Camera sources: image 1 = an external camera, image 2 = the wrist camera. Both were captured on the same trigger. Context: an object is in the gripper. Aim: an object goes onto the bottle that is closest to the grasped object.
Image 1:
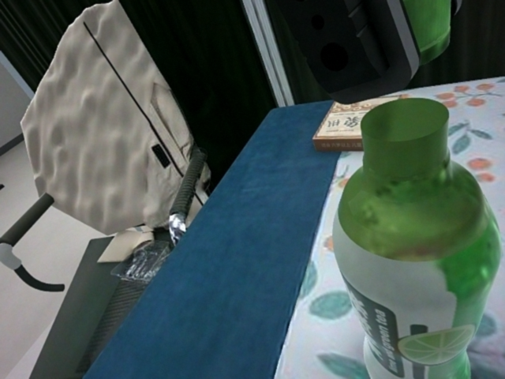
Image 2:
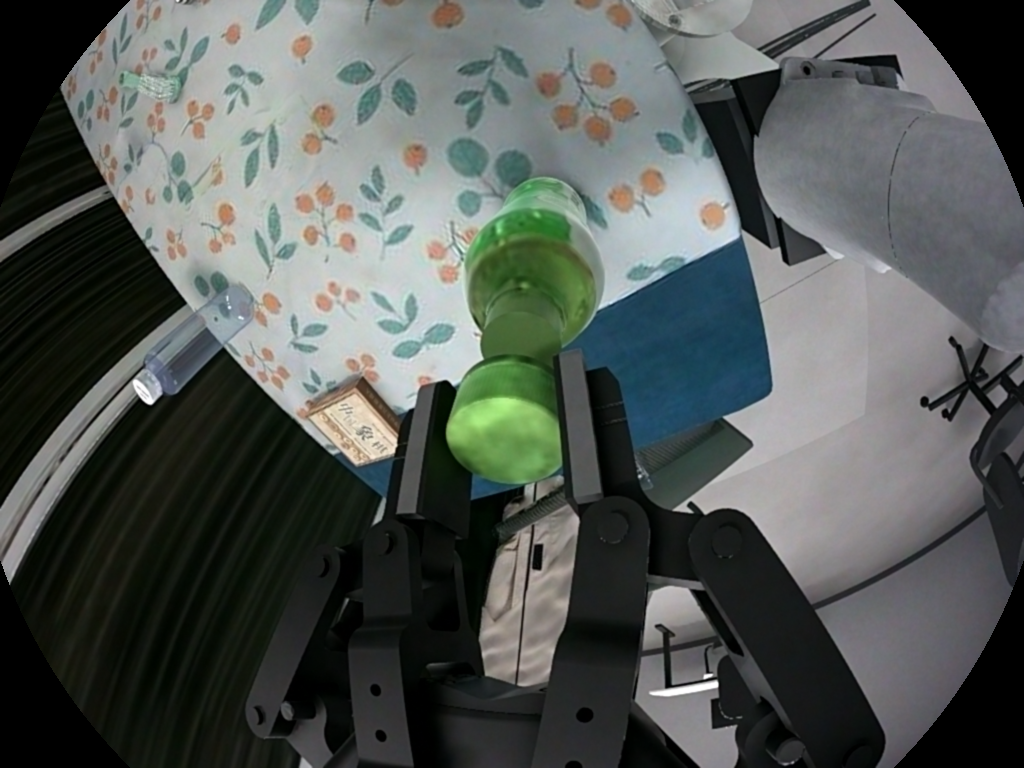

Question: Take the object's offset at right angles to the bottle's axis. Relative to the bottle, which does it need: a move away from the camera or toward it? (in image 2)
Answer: toward
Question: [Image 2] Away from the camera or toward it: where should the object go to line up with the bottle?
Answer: Toward it
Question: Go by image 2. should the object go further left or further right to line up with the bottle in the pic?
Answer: further left
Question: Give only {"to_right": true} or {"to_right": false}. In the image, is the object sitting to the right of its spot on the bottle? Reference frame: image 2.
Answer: {"to_right": true}
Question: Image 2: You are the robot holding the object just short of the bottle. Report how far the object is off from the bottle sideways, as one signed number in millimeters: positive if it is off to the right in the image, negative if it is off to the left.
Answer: +1 mm
